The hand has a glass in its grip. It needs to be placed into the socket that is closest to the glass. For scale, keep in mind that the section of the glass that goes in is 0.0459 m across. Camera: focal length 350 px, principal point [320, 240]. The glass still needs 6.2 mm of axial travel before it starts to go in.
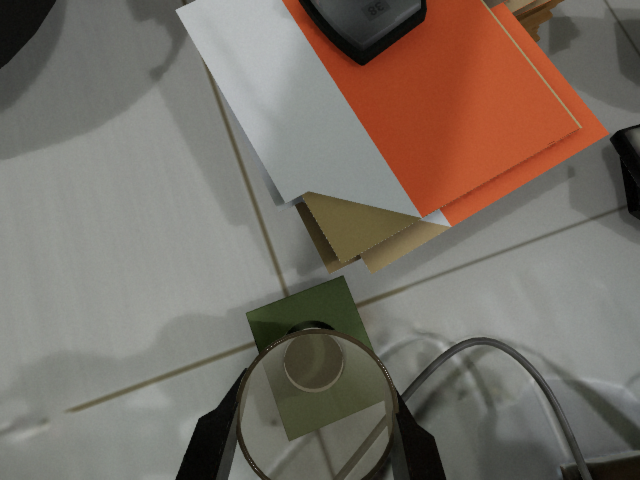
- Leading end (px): [313, 358]
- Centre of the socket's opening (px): [312, 355]
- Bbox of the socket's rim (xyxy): [277, 320, 346, 392]
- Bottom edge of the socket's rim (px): [312, 392]
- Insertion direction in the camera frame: [-0.03, 0.21, 0.98]
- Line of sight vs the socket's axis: 6°
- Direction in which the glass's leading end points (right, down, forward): [-0.03, 0.10, 0.99]
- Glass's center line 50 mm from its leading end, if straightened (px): [314, 369]
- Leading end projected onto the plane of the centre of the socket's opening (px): [313, 357]
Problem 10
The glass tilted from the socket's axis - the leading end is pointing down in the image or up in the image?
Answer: Up
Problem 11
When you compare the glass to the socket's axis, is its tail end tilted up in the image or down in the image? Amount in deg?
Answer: Down, 6°
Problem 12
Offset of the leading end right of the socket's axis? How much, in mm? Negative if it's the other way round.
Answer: 0.8
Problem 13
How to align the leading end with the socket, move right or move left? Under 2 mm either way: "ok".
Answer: ok
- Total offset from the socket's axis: 1.3 mm
